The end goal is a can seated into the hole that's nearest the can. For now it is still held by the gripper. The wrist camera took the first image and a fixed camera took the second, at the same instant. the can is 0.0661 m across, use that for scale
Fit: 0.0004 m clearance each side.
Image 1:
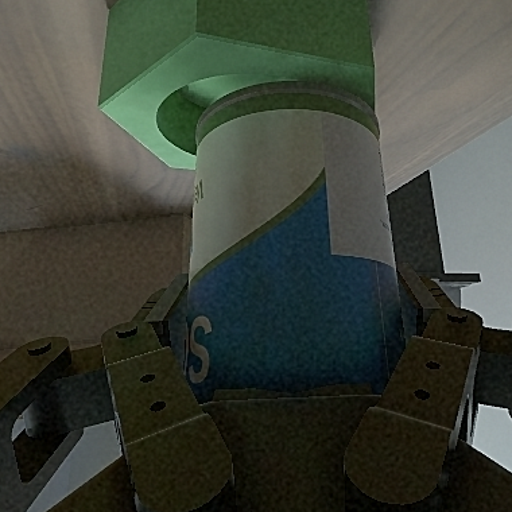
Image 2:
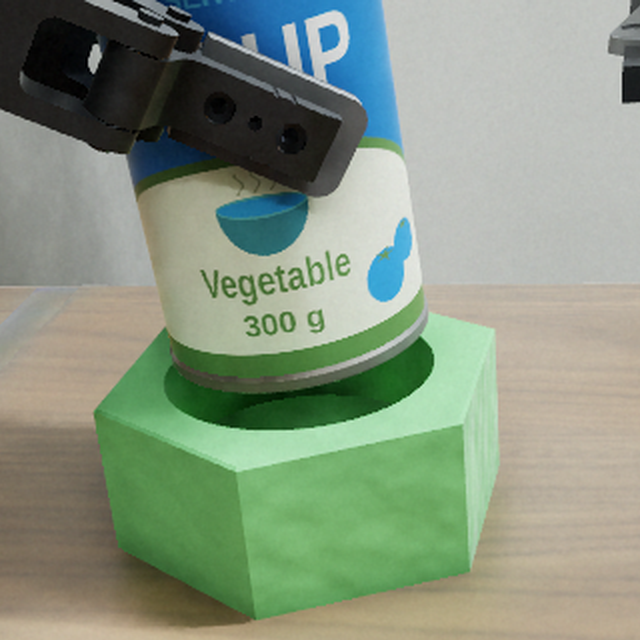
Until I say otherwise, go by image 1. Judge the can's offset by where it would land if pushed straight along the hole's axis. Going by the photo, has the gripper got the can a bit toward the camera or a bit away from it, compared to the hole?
A bit away from the camera, 1.2 mm.
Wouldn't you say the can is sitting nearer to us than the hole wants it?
No
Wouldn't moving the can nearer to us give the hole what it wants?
Yes
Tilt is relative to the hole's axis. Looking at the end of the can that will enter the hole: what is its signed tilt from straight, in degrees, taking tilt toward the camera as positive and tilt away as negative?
-4°
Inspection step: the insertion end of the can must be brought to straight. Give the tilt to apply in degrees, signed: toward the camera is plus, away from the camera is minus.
4°
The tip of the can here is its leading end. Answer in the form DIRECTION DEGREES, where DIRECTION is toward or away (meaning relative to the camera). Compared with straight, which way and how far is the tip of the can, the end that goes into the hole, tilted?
away 4
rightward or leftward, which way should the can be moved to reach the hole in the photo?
leftward
